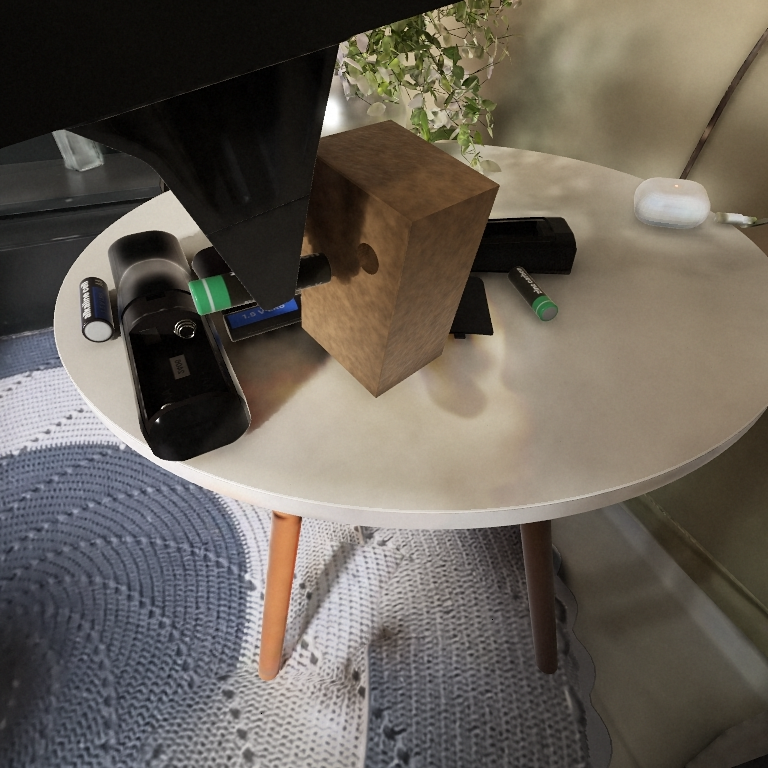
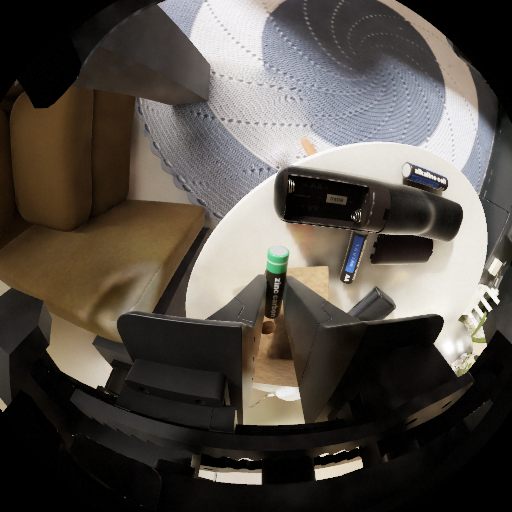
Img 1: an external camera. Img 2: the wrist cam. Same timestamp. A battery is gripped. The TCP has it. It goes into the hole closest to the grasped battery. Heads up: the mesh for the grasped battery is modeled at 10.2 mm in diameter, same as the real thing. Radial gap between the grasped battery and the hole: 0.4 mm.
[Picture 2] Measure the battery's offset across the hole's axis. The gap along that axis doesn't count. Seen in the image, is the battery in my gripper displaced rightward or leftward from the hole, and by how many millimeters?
Rightward, 4.6 mm
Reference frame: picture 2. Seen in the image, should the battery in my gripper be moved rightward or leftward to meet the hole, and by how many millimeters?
Leftward, 4.6 mm
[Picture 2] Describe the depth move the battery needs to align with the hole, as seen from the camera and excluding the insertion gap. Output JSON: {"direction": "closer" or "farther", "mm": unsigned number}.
{"direction": "farther", "mm": 1.3}
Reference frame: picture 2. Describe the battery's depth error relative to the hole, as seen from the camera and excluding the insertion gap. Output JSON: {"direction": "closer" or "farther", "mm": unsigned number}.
{"direction": "closer", "mm": 1.3}
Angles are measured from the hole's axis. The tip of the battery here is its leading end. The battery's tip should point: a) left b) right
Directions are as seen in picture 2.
b
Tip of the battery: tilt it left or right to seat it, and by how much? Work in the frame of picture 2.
Right by 14.1°
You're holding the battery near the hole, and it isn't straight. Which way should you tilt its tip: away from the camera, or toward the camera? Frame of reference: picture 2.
toward
